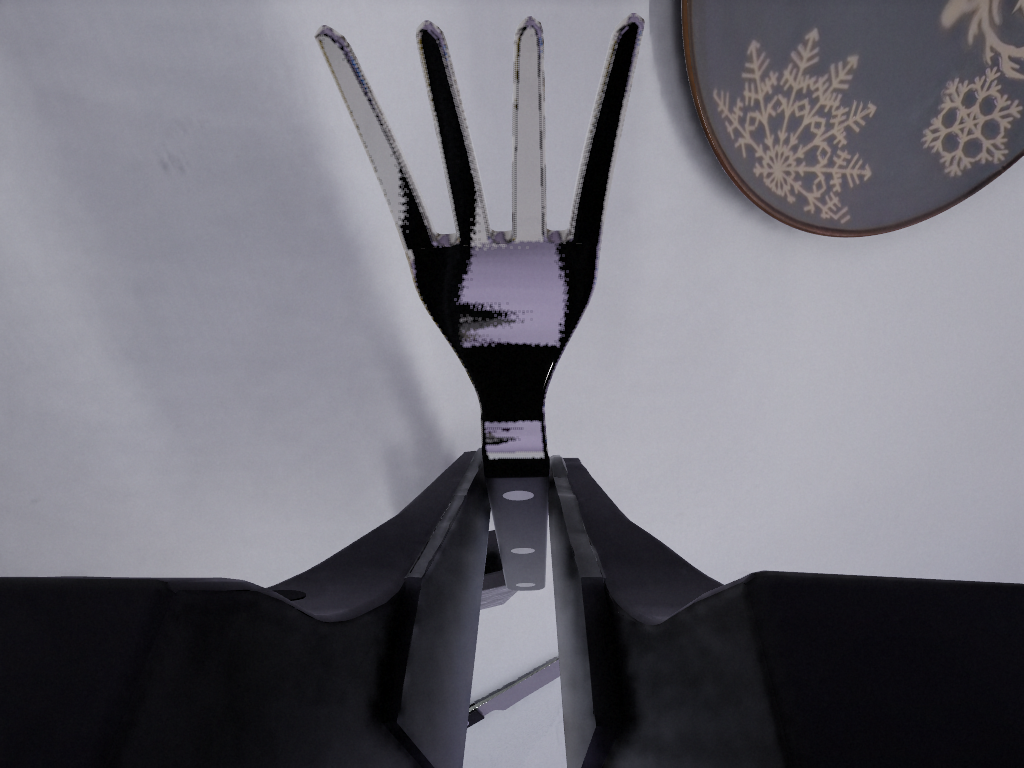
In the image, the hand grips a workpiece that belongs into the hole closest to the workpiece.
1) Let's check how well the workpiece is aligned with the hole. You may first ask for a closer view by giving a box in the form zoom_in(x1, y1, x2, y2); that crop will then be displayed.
zoom_in(410, 500, 580, 670)
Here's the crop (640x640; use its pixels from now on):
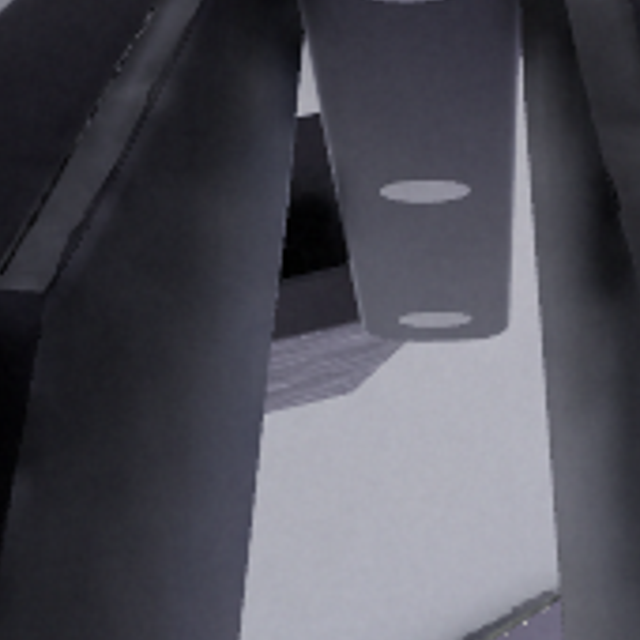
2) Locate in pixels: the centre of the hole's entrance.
(292, 226)
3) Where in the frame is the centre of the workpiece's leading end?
(436, 313)
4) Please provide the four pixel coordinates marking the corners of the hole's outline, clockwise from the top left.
(196, 197), (363, 161), (387, 255), (218, 294)
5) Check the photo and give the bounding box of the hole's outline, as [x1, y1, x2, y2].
[196, 161, 387, 294]
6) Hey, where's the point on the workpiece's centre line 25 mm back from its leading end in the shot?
(432, 253)
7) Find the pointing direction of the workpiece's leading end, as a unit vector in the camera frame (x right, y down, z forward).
[0.03, 0.46, 0.89]
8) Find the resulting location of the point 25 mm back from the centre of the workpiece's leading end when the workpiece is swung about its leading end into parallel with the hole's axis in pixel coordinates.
(497, 257)
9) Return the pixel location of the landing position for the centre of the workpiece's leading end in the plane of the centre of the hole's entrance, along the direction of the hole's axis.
(408, 339)
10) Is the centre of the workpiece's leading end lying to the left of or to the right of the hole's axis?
Right
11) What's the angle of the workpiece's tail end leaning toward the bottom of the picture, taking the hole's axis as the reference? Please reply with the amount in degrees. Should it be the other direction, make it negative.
0
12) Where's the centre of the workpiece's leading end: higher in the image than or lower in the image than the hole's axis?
Lower
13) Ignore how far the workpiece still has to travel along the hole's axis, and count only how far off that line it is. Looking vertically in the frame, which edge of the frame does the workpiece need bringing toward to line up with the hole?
The top edge
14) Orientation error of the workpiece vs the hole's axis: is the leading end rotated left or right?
Right
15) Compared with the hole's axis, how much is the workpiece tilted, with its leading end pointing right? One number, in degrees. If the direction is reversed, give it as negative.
12
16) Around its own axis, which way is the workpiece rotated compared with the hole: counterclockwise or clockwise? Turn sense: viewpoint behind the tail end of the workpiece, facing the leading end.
Clockwise
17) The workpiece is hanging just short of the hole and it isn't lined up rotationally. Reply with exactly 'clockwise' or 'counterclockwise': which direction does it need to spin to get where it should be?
counterclockwise
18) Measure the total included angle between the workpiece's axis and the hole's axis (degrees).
12°
